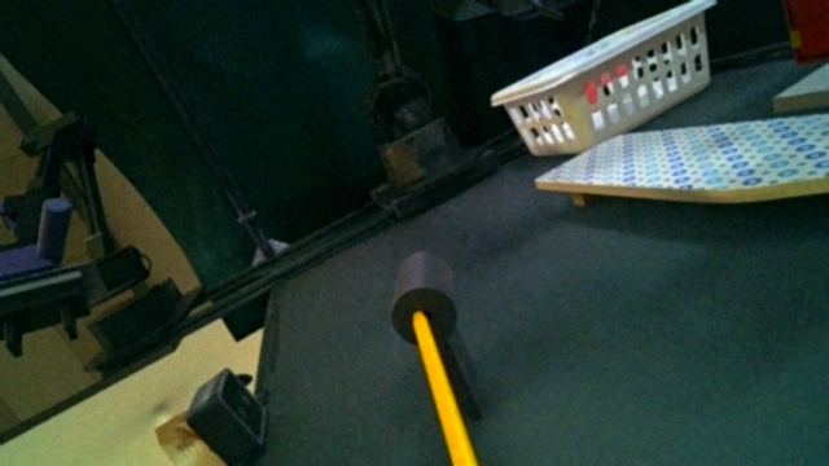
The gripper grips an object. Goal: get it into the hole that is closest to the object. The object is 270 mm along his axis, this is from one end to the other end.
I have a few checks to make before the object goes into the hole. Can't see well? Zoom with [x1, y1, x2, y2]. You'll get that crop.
[350, 260, 480, 390]
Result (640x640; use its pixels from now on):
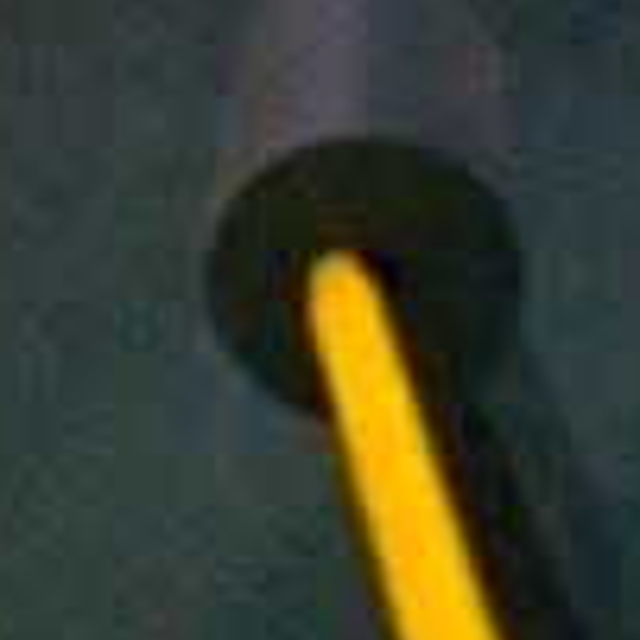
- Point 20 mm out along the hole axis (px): (360,388)
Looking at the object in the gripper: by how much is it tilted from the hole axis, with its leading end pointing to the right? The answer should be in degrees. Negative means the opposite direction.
-10
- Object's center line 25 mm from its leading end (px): (372,395)
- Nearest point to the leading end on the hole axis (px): (363,289)
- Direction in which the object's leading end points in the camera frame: [-0.14, -0.30, 0.94]
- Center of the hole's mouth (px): (363,283)
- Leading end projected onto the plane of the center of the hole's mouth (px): (330,255)
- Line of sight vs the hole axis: 27 degrees
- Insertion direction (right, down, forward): [0.03, -0.29, 0.96]
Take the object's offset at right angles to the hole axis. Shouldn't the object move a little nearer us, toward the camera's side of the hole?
No
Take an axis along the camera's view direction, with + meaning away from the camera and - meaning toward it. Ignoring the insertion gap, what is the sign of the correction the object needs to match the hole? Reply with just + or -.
+
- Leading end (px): (330,260)
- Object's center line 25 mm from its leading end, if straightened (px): (322,393)
